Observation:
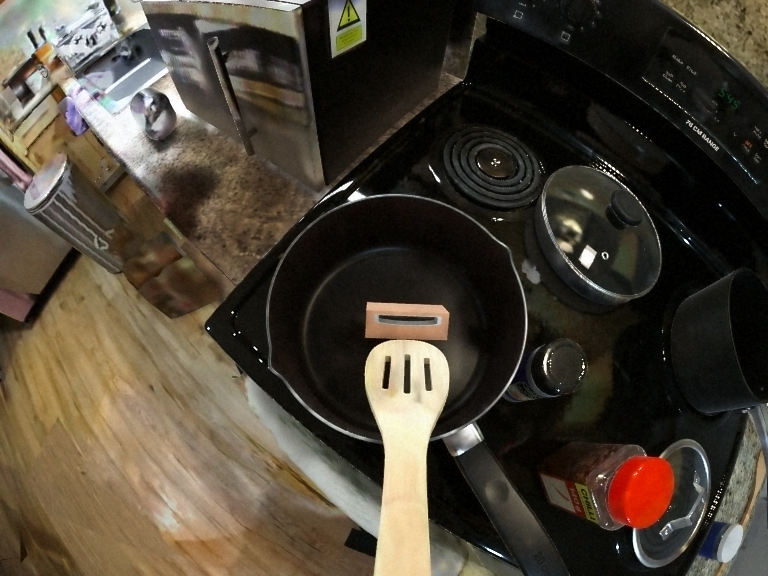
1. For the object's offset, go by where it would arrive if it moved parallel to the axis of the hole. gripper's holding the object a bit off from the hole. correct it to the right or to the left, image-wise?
to the right

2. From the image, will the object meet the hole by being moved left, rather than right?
No

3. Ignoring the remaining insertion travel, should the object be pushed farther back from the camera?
No.

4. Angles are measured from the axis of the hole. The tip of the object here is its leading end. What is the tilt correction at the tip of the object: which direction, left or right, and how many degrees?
Left, 8.7°

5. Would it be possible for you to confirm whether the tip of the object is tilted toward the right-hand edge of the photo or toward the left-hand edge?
It is tilted toward the right-hand edge.

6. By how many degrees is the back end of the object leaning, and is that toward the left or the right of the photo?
8.7°, toward the left.

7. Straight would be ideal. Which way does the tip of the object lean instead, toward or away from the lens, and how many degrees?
Toward the lens, 9.5°

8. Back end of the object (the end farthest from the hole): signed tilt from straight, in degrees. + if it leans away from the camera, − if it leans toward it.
9.5°

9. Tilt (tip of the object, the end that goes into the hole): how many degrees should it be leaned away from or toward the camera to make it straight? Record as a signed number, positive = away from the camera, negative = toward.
9.5°
